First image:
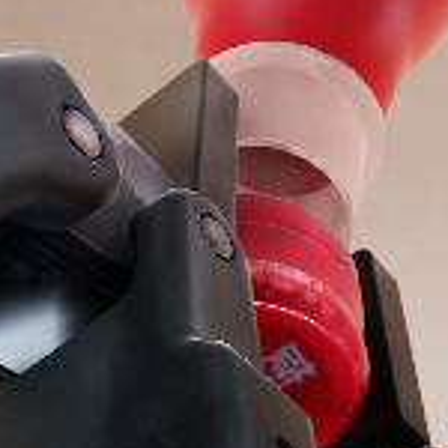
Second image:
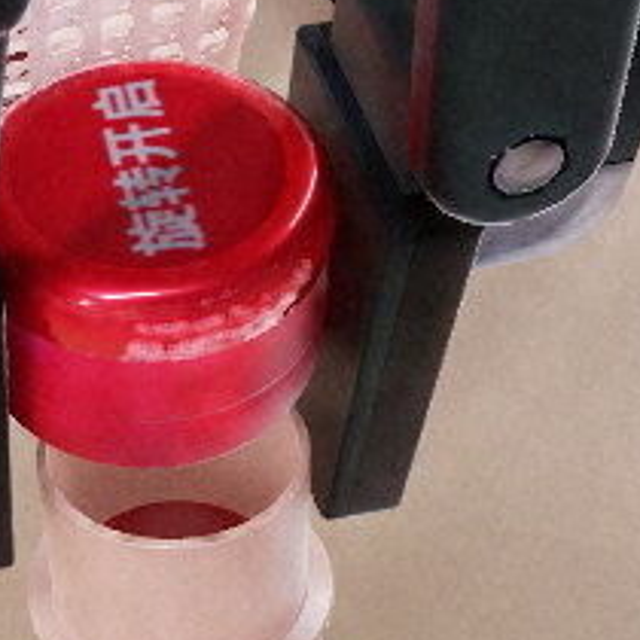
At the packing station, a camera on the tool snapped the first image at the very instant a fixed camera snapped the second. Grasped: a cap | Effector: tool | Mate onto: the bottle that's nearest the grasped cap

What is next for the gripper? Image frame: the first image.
Swing the cap's rear end 7° left and 9° to the far side, pivoting on its leading end. Move the cap 2.6 mm to the near side. Then slide it straight on.
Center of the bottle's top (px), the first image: [260, 217]
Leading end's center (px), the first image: [240, 291]
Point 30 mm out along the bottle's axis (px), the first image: [219, 390]
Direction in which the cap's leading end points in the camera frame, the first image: [-0.03, -0.55, 0.84]
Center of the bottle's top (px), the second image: [171, 444]
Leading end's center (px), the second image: [144, 332]
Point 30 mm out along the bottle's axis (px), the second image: [161, 151]
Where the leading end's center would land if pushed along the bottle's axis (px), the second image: [149, 431]
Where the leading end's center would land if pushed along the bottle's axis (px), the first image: [254, 232]
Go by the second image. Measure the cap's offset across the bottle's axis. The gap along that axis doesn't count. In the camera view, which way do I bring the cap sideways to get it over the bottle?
To the right
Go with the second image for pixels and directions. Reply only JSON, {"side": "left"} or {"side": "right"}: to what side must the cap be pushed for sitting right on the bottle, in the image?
{"side": "right"}
